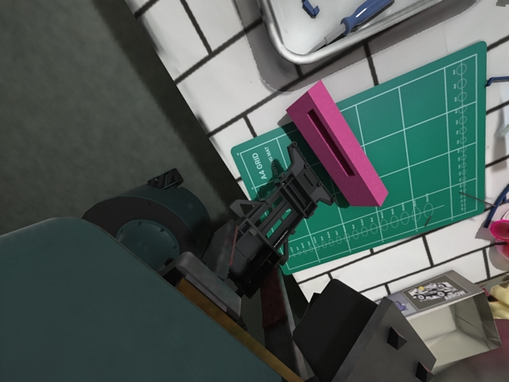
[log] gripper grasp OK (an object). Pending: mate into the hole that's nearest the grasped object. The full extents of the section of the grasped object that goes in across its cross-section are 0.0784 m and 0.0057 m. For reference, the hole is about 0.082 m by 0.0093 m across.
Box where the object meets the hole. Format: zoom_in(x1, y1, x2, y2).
zoom_in(180, 50, 430, 300)
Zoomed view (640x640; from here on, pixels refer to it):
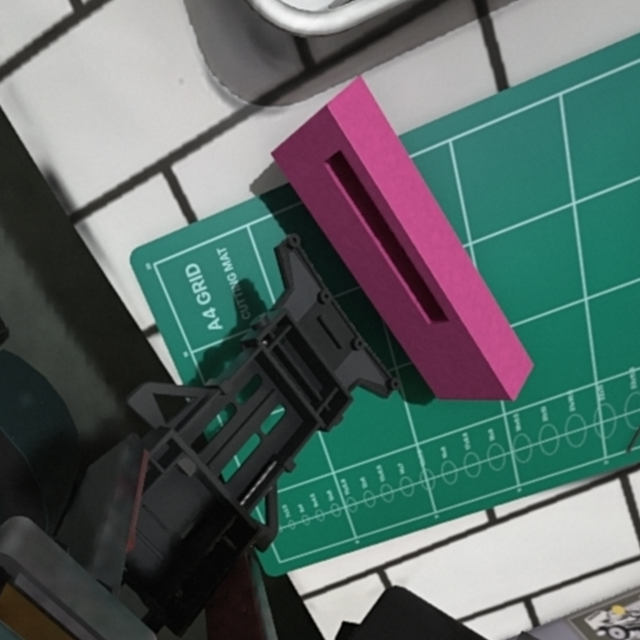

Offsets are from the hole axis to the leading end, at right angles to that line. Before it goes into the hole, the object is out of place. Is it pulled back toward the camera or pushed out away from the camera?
Pushed out

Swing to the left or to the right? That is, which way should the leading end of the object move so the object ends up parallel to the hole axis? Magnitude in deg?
Left, 1.1°
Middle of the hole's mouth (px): [388, 244]
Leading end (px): [346, 312]
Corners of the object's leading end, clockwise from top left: [286, 236], [295, 231], [402, 384], [390, 384]
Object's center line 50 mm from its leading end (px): [271, 398]
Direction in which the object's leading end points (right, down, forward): [0.67, -0.66, 0.35]
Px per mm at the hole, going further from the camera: 2.1
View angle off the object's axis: 51.5°
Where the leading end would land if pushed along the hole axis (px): [379, 272]
